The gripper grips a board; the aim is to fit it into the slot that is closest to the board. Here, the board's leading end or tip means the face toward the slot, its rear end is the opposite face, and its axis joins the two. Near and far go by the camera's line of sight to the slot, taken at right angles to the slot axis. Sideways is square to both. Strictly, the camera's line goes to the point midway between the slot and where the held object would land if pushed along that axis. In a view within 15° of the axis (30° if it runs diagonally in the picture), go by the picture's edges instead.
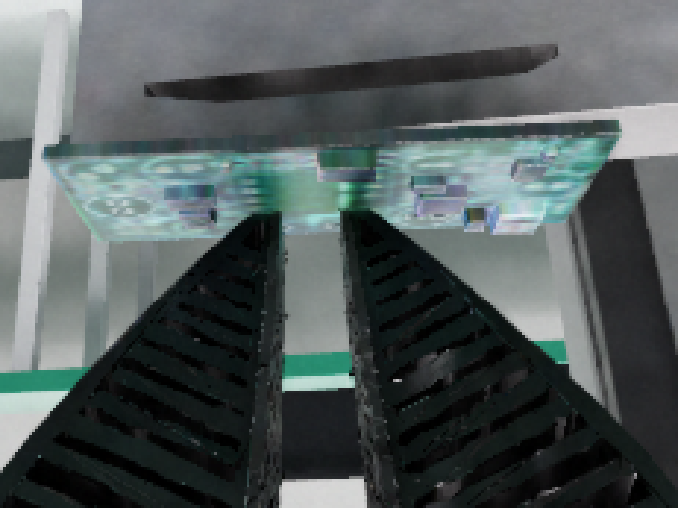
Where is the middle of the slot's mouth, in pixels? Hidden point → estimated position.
(345, 77)
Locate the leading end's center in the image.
(331, 232)
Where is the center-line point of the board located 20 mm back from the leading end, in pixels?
(331, 183)
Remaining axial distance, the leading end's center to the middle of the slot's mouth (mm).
7.0 mm
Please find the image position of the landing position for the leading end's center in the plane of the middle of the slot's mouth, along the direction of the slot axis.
(337, 241)
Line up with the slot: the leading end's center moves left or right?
Right
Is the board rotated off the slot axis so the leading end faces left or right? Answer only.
Left
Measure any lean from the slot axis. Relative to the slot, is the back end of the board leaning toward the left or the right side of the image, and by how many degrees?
Toward the right side, 9 degrees
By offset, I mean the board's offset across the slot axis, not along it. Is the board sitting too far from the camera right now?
No
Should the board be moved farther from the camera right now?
Yes
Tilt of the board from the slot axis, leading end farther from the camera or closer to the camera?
Closer
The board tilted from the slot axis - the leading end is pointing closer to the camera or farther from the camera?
Closer
